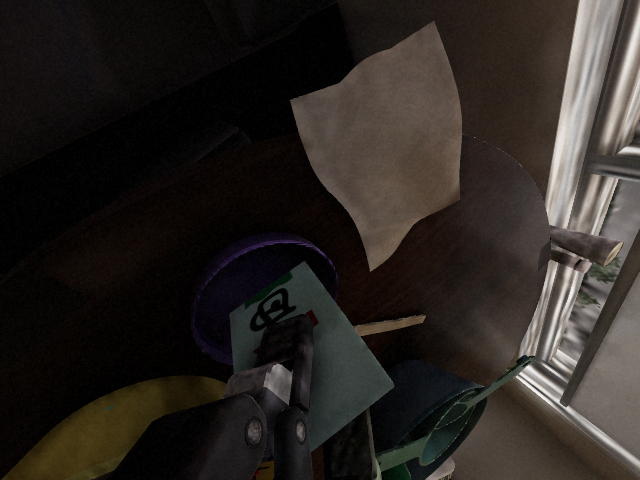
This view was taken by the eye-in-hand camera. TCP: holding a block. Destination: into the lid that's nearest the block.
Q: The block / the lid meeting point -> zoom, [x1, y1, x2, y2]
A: [130, 130, 440, 440]
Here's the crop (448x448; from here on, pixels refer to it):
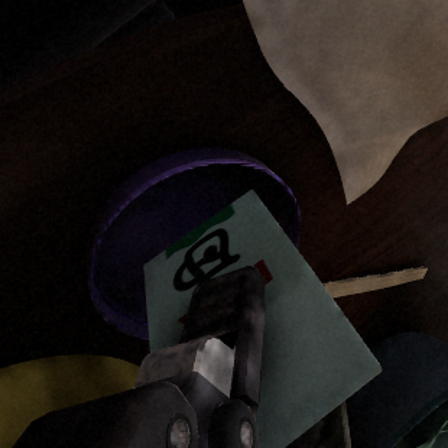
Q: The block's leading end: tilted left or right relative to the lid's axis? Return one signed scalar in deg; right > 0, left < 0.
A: 4.6
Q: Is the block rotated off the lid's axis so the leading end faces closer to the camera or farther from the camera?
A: Farther
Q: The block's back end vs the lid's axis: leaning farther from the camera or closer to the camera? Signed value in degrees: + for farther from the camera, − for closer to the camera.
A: -8.8
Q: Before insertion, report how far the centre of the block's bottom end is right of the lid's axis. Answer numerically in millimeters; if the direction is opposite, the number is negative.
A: 7.4
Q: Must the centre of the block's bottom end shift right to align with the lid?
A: No
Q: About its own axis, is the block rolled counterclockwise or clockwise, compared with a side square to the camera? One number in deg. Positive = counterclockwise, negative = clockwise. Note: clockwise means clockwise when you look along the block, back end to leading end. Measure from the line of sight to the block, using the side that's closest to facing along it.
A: 13.4
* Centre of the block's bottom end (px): (232, 265)
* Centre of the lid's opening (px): (208, 258)
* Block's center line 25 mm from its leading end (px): (249, 305)
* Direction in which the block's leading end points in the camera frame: [-0.34, -0.33, 0.88]
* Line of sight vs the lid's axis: 43.6°
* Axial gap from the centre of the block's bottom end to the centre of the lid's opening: 10.3 mm
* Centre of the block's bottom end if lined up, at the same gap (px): (216, 273)
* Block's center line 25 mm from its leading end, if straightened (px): (257, 308)
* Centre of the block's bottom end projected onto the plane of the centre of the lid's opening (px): (223, 250)
